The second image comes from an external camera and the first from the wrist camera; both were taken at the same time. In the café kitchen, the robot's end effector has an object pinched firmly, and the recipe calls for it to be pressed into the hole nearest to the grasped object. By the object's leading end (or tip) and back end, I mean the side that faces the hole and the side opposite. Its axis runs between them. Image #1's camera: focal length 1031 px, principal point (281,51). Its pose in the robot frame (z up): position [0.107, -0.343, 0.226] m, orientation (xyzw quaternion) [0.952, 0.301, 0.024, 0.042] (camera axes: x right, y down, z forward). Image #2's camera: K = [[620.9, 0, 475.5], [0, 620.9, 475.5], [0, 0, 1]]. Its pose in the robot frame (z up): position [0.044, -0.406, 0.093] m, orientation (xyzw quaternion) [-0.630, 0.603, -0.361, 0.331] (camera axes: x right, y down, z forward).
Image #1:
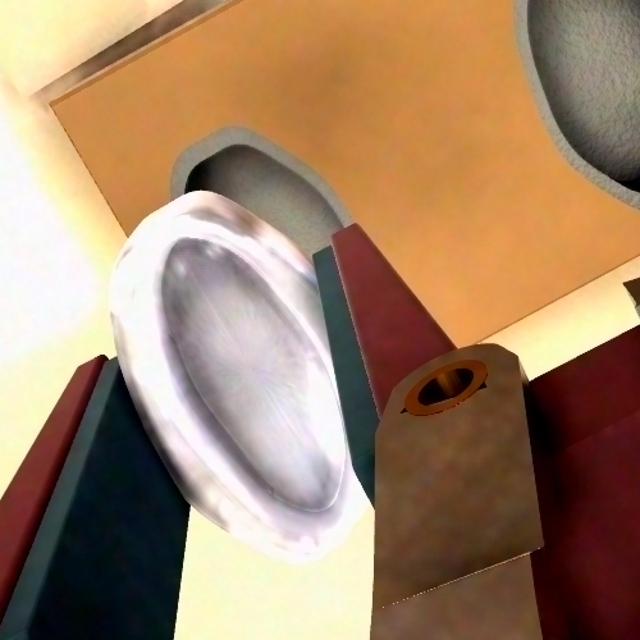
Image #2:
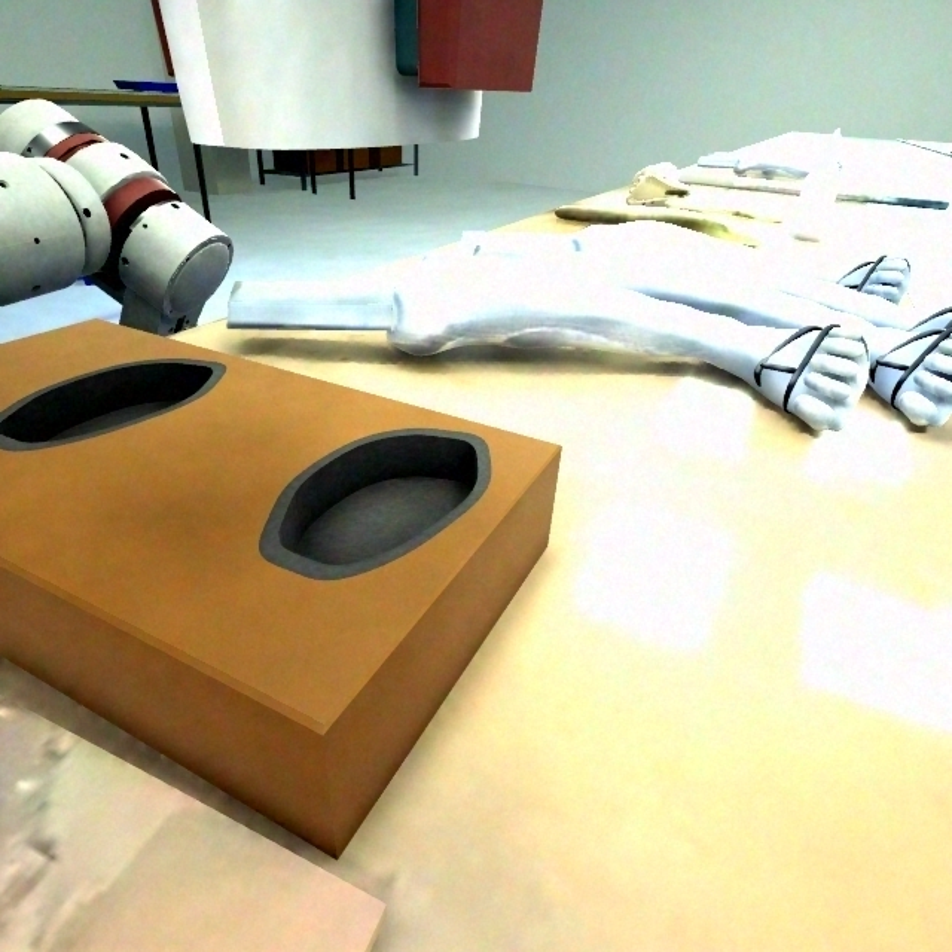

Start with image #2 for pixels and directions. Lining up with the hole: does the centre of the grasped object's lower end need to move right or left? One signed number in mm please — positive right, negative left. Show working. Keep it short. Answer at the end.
Leading end at (354,135), hole at (386,486)
Gap along the axis ≈ 59.2 mm
Pushed straight in, it lands at (369,504)
Its miss has a component of 17.6 px left
Scale that way ≈ 5.42 px/mm
Offset = 17.6 / 5.42 = 3.2 mm
Answer: +3.2

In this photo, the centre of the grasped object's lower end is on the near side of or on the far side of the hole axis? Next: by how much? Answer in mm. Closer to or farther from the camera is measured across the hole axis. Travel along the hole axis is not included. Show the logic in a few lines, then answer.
Image #2: leading end at (354,135), hole at (386,486)
Image #1: leading end at (253,348), hole at (276,260)
Let g be the gap along the axis, d the offset away from image #2's camera, and s the offset to the right in image #2
s ≈ -3.3 mm
In image #2 it looks 46.7 mm out along the axis: 0.84 g + 0.54 d + 0.01 s = 46.7
In image #1 it looks -3.8 mm across the axis (right is positive): 0.88 d - 0.48 s = -3.8
Solving: g = 59.6 mm, d = -6.1 mm
Answer: Near side, 6.1 mm

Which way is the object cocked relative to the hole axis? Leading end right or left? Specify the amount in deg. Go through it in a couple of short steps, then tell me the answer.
Leading end at (354,135)
10 mm back along its center line: (348,43)
If it were straight, that would be at (350,43)
The difference has a component of 2.3 px left
At about 8.23 px/mm, that's 2.3 / 8.23 = 0.3 mm
Its back end leans asin(0.3 / 10) = 2° that way, so its leading end points right
Answer: Right, 2°
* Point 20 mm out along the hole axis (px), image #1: (277,294)
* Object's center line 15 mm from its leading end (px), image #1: (252,391)
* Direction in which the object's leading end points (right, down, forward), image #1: [-0.02, -0.06, 1.00]
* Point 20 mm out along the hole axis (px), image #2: (384,389)
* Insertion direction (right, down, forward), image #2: [-0.06, 0.85, 0.52]
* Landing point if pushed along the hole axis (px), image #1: (255,232)

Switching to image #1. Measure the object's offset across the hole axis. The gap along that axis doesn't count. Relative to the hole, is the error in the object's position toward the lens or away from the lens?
Toward the lens

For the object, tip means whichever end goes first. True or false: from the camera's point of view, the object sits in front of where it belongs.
True

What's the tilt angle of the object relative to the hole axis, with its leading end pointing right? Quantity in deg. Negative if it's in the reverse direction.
0
